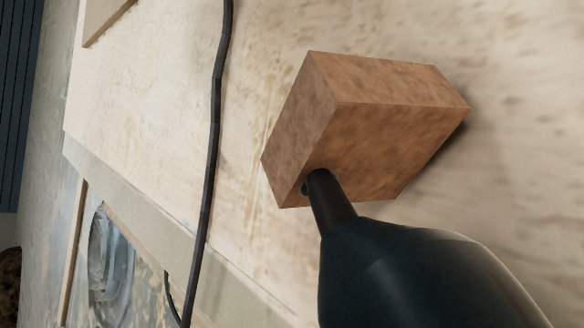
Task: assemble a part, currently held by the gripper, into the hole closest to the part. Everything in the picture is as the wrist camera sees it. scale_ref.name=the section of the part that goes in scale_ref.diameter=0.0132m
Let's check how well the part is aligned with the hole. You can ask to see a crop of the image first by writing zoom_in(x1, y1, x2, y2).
zoom_in(250, 120, 430, 300)
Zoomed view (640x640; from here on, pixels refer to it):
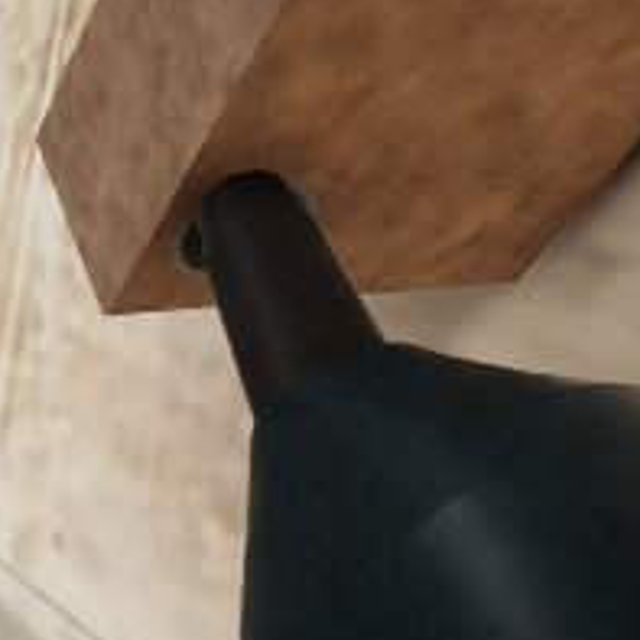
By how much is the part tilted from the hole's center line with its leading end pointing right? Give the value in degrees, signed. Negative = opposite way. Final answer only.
1
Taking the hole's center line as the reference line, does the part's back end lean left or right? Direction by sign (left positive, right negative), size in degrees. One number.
1
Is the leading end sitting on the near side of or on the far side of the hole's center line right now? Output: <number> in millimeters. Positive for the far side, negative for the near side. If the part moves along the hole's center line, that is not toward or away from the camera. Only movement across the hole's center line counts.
-6
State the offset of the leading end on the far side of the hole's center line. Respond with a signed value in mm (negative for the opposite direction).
-6
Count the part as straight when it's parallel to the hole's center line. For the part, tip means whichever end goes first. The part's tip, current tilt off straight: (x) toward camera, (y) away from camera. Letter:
y
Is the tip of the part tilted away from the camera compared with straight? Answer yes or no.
yes
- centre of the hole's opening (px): (244, 230)
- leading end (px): (242, 202)
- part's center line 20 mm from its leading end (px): (309, 355)
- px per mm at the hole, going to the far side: 4.7
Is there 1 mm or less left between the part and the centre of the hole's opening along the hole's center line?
yes
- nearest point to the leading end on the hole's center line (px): (246, 234)
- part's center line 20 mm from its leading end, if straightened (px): (317, 362)
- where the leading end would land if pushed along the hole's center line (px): (240, 198)
